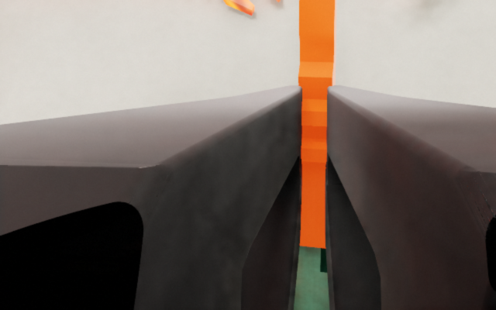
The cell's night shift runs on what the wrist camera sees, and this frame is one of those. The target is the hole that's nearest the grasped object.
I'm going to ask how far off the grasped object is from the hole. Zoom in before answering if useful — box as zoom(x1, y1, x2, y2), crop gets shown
zoom(180, 20, 470, 310)
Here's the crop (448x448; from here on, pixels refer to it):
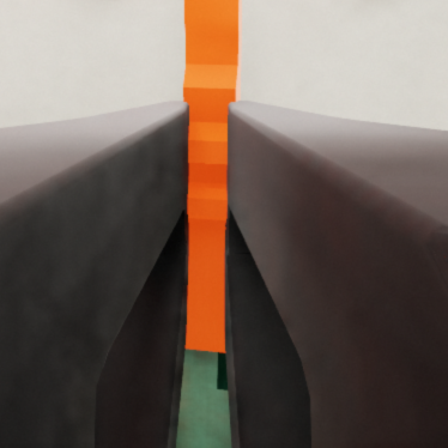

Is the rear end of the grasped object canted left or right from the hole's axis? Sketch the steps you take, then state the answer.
Leading end at (207,346)
30 mm back along its center line: (210,111)
If it were straight, that would be at (232,111)
The difference has a component of 21.0 px left
At about 9.51 px/mm, that's 21.0 / 9.51 = 2.2 mm
Its rear end leans asin(2.2 / 30) = 4° that way, so its leading end points right
Final answer: Left

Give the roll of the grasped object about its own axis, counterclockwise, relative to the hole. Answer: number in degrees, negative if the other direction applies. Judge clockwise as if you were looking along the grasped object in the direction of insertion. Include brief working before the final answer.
Across its leading end, its midline runs from (185,344) to (230,349)
Matched to the hole, that would run from (185,345) to (230,347)
So it's rolled about 6° clockwise
Final answer: -6

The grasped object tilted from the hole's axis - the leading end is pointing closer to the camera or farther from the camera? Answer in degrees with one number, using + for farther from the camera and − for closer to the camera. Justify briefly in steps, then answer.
If it were straight, the grasped object would be seen about 56° from end-on
It's seen about 55° from end-on
Its rear end leans 56 - 55 = 1° closer to the camera, so its leading end points farther from the camera
Final answer: 1

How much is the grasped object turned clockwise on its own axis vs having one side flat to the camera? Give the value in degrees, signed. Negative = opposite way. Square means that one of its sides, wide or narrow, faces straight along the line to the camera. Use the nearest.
7

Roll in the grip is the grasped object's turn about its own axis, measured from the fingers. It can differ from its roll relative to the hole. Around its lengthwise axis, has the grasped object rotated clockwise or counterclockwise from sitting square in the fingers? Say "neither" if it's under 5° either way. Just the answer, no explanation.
Clockwise
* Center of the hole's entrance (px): (252,363)
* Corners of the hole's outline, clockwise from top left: (218,333), (284,340), (289,397), (216,389)
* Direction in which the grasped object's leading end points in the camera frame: [0.04, 0.90, 0.43]
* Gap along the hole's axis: 1.9 mm
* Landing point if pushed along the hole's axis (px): (206,359)
